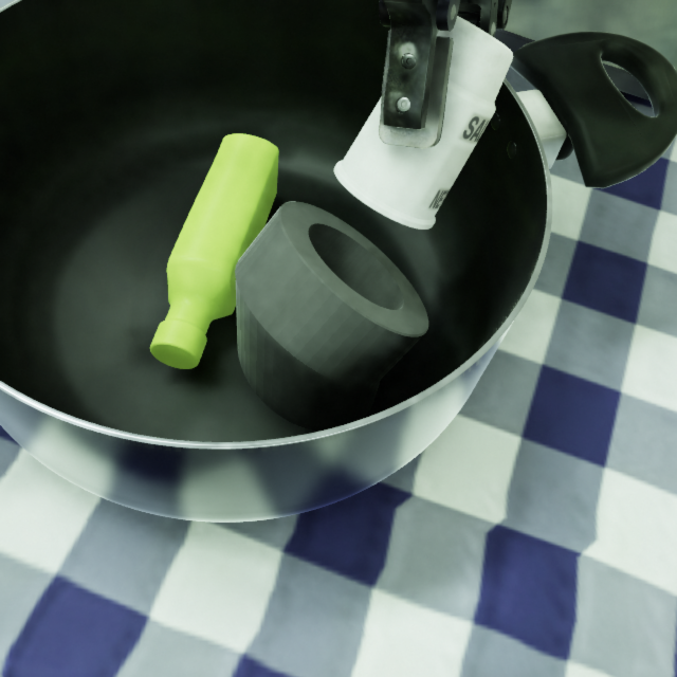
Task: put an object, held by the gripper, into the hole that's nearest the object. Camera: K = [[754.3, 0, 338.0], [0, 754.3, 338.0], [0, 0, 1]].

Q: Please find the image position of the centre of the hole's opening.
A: (357, 265)
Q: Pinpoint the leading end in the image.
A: (383, 197)
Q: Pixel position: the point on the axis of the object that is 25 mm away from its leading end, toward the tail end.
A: (416, 141)
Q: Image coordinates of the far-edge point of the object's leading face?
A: (393, 186)
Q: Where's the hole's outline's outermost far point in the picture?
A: (368, 251)
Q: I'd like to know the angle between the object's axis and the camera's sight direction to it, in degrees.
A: 74.8
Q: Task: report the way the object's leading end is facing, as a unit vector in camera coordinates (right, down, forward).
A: [-0.47, 0.76, 0.44]
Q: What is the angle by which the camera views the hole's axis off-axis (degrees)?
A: 71.3
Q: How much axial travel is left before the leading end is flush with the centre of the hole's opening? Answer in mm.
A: 29.1 mm
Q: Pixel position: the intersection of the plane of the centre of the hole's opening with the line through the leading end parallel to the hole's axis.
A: (338, 250)
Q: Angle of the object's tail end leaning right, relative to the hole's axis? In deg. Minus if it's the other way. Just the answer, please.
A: -9.5
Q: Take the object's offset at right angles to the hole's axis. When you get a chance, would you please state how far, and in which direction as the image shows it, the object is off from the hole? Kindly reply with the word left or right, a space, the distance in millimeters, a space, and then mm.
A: left 10.1 mm
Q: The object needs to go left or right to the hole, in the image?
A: Right
